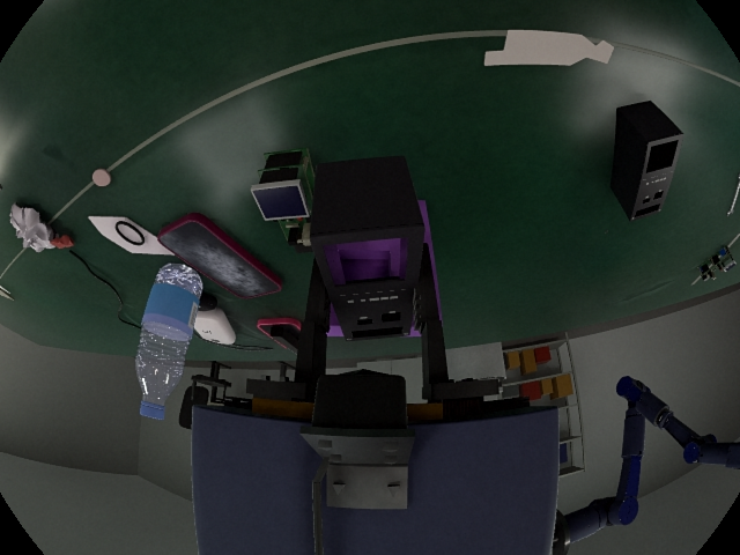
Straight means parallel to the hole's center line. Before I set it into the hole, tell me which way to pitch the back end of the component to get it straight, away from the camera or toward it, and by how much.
Toward the camera by 3.3°
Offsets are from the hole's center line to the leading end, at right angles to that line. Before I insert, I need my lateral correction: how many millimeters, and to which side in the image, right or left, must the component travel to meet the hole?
9.9 mm, left
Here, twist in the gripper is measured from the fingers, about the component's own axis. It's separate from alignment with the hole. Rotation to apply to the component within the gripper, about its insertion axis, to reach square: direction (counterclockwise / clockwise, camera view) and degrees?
clockwise, 5.2°
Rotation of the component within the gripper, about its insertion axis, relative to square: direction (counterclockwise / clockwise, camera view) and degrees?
counterclockwise, 5.2°
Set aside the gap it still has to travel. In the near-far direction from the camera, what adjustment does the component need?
Move it farther from the camera.
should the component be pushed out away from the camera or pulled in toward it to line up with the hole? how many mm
pushed out away from the camera, 25.4 mm
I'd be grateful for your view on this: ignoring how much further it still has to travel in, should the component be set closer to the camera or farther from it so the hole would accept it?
farther
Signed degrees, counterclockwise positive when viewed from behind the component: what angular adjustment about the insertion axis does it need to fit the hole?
-4.0
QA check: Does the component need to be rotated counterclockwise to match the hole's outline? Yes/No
No
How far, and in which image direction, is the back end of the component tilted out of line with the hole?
5.8° to the left
